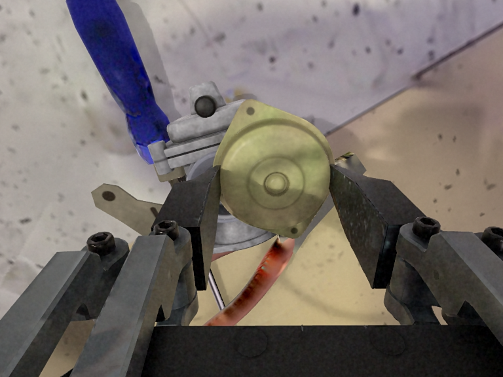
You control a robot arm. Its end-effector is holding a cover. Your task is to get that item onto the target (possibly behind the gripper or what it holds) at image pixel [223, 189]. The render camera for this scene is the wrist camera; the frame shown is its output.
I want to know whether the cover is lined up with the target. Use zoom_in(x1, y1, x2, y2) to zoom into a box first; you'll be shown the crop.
zoom_in(130, 60, 390, 320)
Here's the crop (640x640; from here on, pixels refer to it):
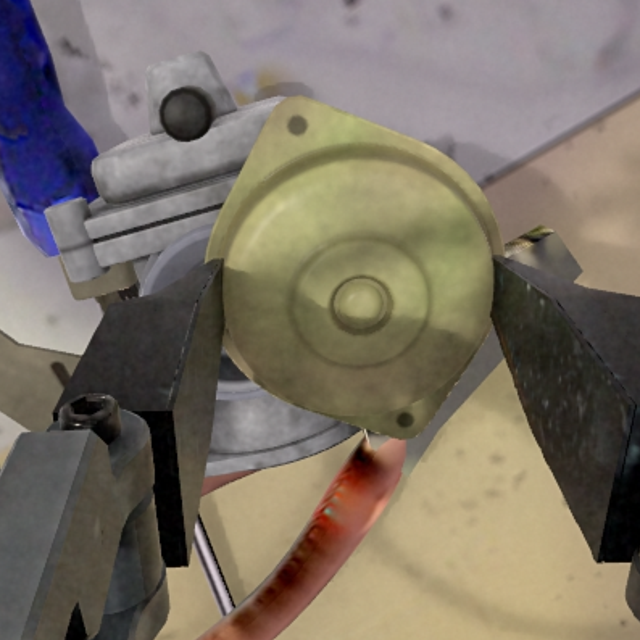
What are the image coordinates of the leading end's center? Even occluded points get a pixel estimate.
[354, 282]
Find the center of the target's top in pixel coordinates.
[231, 317]
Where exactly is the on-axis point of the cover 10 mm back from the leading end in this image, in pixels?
[360, 302]
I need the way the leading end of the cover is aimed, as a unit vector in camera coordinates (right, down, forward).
[-0.02, -0.37, 0.93]
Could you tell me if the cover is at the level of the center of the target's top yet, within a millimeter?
no
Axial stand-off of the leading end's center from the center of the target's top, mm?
5.9 mm
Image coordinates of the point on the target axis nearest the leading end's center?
[230, 327]
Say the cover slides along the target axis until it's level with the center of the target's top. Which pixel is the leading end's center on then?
[351, 273]
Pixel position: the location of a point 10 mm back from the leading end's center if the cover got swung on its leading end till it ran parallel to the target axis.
[360, 298]
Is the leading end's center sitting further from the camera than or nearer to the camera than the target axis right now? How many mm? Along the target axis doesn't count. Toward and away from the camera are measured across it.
nearer, 7.1 mm
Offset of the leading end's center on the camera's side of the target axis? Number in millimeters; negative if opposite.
7.1
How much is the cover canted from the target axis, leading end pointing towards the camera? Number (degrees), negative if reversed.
3
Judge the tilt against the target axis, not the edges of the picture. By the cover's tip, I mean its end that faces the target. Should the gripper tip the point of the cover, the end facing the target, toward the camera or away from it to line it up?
Away from it
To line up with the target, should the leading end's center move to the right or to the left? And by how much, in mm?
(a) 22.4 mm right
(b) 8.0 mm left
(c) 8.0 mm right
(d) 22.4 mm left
d
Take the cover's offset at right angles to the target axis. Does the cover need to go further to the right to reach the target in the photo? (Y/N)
N
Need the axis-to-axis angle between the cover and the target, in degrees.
3°
